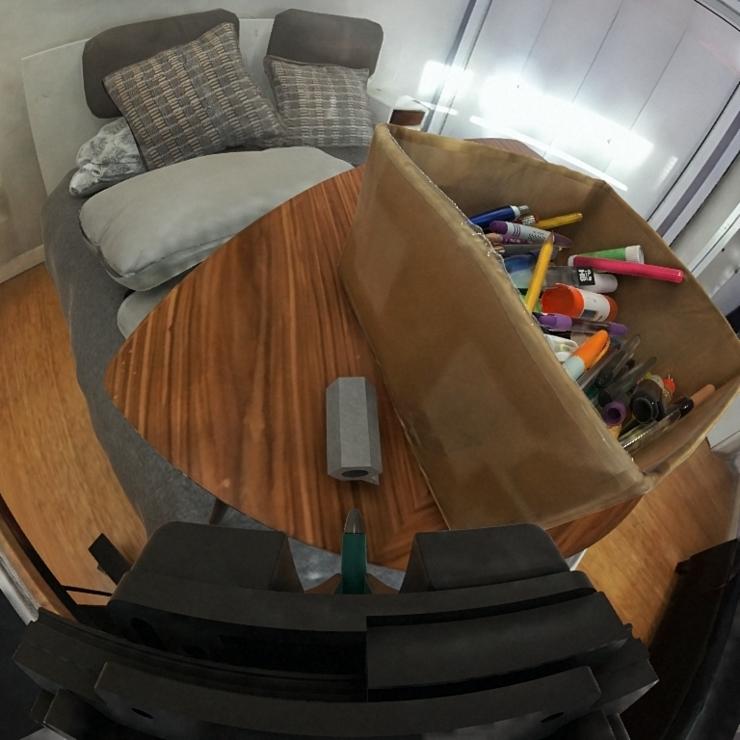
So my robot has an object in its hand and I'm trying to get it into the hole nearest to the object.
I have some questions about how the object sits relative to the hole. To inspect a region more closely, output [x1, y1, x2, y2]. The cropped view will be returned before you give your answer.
[230, 430, 410, 610]
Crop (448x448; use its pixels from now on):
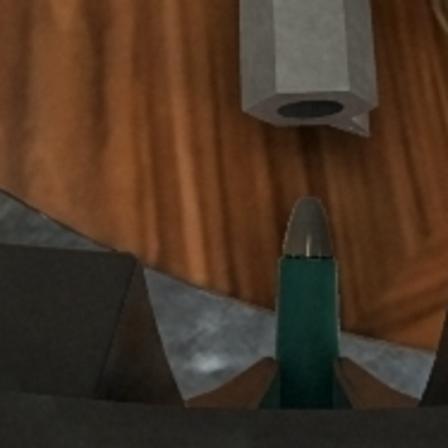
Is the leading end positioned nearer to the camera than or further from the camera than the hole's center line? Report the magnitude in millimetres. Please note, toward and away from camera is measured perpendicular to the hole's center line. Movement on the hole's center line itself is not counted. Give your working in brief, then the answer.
Leading end at [308, 197], hole at [310, 109]
Gap along the axis ≈ 15.4 mm
Pushed straight in, it lands at [304, 112]
Its miss has a component of 3.1 px further from the camera
Scale that way ≈ 1.59 px/mm
Offset = 3.1 / 1.59 = 1.9 mm
Answer: 1.9 mm further
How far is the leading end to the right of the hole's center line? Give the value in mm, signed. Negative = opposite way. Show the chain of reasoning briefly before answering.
Leading end at [308, 197], hole at [310, 109]
Gap along the axis ≈ 15.4 mm
Pushed straight in, it lands at [304, 112]
Its miss has a component of 6.2 px to the left
Scale that way ≈ 5.7 px/mm
Offset = 6.2 / 5.7 = 1.1 mm
Answer: -1.1
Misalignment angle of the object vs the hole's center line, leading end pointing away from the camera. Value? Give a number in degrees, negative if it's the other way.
-9
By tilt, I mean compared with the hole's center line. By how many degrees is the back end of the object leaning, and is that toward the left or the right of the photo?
4°, toward the left.
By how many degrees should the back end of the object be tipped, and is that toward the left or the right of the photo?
4°, toward the right.
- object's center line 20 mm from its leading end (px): [307, 311]
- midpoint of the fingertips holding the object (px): [303, 375]
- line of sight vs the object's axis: 87°
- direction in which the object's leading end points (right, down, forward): [0.00, -0.91, 0.41]
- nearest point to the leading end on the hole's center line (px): [315, 195]
